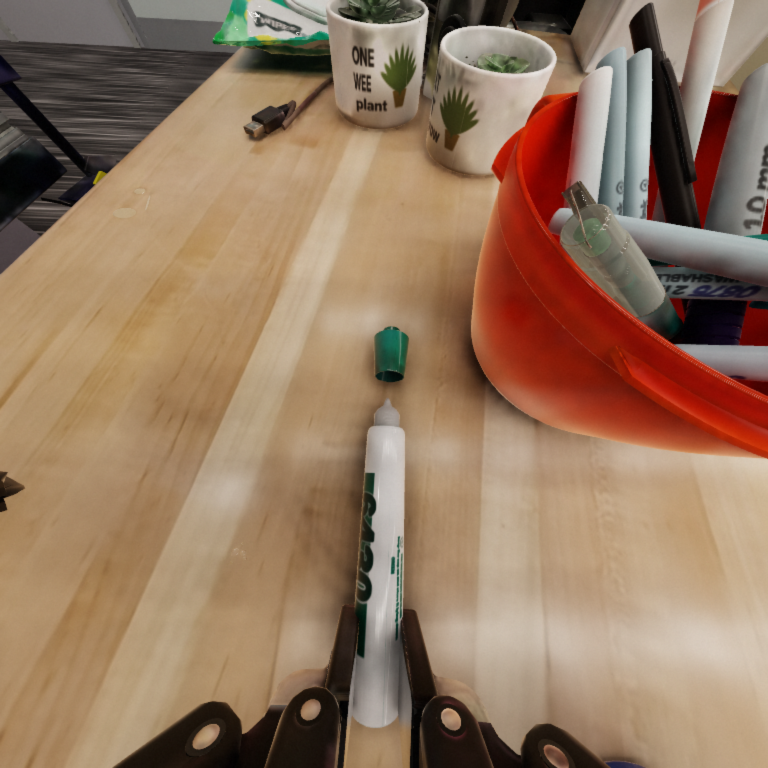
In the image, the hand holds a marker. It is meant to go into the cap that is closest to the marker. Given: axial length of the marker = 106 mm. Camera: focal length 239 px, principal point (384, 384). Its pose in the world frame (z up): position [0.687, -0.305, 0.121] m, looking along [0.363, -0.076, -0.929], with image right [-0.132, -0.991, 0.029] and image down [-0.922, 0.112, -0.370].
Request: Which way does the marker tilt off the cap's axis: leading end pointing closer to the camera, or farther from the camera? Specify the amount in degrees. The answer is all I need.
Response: 0 degrees
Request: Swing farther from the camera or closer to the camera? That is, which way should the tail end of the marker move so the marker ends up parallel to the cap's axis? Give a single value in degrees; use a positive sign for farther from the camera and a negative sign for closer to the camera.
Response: 0
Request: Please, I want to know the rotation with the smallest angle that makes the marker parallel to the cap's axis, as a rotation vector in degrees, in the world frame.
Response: [0, 0, 0]
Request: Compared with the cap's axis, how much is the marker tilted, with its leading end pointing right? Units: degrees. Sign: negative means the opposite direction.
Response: 0
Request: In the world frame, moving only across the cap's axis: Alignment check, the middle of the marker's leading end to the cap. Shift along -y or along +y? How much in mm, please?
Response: 0.4 mm -y
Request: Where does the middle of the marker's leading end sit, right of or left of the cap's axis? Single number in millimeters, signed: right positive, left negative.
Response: -0.4
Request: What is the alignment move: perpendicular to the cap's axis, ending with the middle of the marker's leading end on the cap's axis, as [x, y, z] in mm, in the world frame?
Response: [-0.1, -0.4, 0.0]
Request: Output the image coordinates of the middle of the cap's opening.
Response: (389, 376)
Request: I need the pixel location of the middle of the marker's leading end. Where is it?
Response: (387, 398)
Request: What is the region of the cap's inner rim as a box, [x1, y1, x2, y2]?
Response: [376, 370, 403, 381]
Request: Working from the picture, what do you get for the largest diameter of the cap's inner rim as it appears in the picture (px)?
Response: 27
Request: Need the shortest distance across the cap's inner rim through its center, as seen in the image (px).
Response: 11
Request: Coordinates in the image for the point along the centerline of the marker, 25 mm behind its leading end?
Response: (385, 451)
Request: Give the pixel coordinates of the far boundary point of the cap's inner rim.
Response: (389, 381)
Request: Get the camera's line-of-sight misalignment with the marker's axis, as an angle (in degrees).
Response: 72
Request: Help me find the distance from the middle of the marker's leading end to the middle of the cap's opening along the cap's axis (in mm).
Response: 11.6
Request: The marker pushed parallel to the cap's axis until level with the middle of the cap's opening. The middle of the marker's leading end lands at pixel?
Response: (388, 376)
